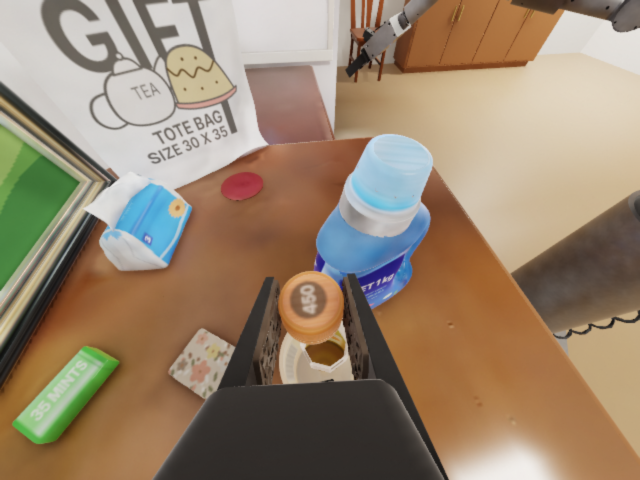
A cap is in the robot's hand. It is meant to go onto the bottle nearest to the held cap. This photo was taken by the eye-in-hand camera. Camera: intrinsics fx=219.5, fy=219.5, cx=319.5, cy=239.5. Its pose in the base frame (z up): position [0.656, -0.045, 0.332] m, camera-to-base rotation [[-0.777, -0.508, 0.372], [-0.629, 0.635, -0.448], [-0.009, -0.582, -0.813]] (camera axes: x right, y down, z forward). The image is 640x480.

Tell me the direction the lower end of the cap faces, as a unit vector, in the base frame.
[-0.01, 0.01, -1.00]

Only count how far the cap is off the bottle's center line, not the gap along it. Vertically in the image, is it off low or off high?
High

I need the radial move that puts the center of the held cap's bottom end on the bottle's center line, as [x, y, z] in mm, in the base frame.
[-13.6, 5.7, 0.0]

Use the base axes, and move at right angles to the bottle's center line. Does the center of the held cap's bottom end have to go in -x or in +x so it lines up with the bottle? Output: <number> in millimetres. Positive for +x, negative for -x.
-13.6

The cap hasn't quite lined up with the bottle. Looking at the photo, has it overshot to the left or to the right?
It has overshot to the left.

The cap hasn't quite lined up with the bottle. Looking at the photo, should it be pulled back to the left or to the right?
It should be pulled back to the right.

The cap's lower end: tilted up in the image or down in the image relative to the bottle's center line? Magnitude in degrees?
1° down

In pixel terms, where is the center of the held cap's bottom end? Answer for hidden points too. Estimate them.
[312, 312]

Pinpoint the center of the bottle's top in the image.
[325, 340]

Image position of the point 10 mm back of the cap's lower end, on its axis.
[311, 305]

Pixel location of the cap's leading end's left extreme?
[282, 312]

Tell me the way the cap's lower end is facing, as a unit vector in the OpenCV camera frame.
[0.01, 0.59, 0.80]

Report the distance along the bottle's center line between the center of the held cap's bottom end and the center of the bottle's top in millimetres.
Hard to tell from nearly end-on: about 0 to 11 mm. A look from the side would help.

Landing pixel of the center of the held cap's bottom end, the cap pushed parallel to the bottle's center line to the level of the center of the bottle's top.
[312, 314]

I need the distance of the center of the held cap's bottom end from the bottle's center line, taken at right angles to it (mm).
14.7
